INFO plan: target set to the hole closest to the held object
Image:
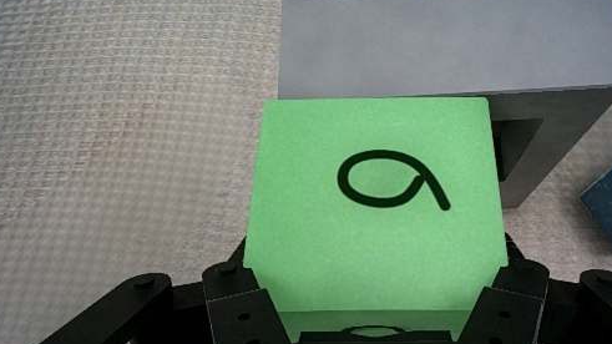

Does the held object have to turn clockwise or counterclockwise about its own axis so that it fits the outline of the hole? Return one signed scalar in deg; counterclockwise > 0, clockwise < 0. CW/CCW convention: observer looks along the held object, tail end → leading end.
5
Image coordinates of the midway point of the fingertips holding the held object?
[377, 242]
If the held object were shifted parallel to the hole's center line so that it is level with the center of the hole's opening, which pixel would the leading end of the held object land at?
[376, 139]
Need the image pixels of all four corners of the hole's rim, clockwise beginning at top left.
[335, 129], [545, 118], [505, 181], [360, 187]
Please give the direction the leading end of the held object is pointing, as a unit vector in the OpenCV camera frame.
[0.00, -0.90, 0.43]
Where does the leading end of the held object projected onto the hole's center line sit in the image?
[435, 173]
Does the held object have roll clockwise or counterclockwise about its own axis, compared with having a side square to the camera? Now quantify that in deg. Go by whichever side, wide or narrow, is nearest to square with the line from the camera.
Counterclockwise, 1°
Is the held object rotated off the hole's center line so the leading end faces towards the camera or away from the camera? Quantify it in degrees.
Away, 11°
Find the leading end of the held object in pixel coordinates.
[376, 154]
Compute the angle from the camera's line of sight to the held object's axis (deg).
57°
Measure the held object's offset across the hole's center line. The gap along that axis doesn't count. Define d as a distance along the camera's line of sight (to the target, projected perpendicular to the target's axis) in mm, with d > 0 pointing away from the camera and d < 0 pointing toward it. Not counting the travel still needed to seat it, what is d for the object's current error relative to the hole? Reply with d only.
-26.0
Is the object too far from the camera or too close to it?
Too close to the camera, by 26.0 mm.
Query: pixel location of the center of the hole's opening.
[434, 159]
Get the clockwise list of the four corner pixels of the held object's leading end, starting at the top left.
[262, 95], [487, 94], [454, 195], [300, 195]
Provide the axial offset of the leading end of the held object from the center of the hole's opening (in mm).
6.5 mm
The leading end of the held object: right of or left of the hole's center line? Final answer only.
Left
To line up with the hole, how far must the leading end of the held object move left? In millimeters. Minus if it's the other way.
-24.1
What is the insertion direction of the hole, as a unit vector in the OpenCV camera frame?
[-0.02, -0.97, 0.25]
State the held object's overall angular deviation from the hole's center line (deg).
11°
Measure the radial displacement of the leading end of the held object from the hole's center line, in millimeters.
35.4 mm
